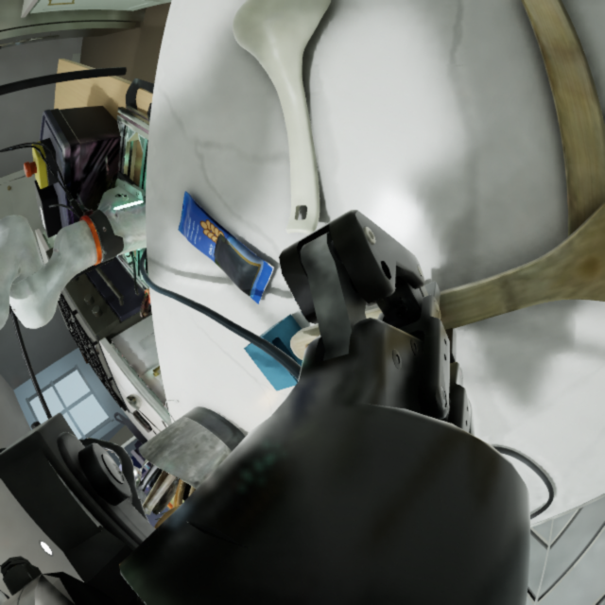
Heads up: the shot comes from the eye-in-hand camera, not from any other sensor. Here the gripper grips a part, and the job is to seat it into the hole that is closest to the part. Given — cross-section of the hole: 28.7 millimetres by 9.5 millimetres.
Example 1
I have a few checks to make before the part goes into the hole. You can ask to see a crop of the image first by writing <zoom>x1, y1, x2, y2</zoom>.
<zoom>240, 300, 340, 400</zoom>
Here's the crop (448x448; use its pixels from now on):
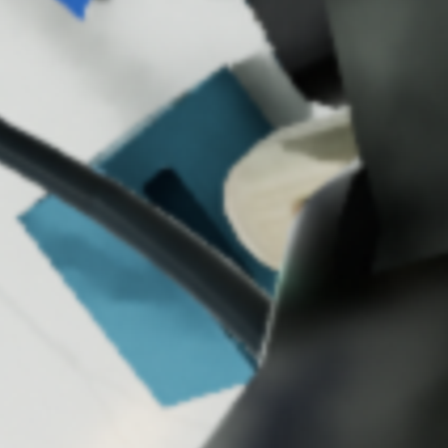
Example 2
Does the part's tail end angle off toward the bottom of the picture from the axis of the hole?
Yes
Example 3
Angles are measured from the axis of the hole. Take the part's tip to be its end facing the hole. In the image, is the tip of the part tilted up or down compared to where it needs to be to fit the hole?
up
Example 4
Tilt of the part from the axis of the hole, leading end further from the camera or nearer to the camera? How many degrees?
5° nearer
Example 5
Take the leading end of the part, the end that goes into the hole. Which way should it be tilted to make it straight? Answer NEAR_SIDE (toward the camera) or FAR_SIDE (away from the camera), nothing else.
FAR_SIDE
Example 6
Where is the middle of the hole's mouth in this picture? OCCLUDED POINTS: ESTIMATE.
(199, 235)
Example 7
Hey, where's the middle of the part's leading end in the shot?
(243, 218)
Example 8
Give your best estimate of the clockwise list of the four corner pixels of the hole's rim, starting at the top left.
(138, 188), (169, 162), (257, 280), (229, 308)
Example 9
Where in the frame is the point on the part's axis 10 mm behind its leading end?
(282, 210)
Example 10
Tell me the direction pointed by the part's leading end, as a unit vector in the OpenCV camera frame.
[-0.71, 0.25, 0.66]
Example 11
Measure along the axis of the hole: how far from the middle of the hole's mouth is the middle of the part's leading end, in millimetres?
14.8 mm
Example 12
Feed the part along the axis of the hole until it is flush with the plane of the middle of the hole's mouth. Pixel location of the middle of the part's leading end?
(199, 240)
